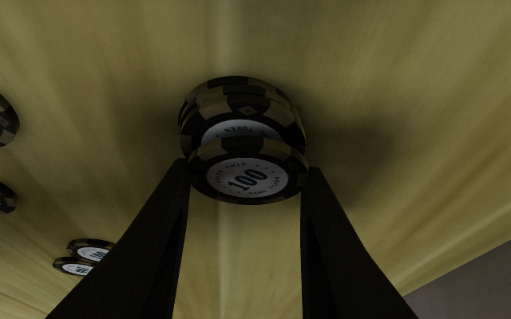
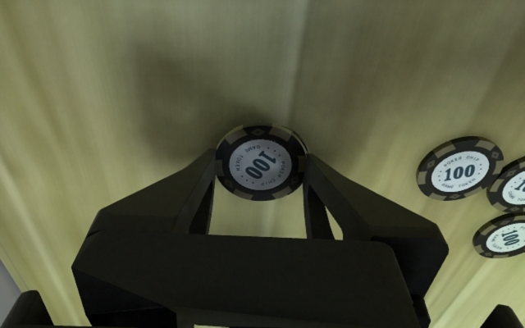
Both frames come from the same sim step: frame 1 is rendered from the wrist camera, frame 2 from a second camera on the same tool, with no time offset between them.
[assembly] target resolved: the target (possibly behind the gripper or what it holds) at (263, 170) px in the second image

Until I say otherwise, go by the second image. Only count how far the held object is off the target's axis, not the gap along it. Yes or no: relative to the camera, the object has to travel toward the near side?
No

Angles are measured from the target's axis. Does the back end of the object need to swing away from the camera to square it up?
Yes

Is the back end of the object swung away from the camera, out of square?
No

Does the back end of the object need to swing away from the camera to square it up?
Yes

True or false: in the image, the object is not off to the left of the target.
False

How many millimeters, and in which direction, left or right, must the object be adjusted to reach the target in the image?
1 mm, right

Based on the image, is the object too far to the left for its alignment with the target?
Yes
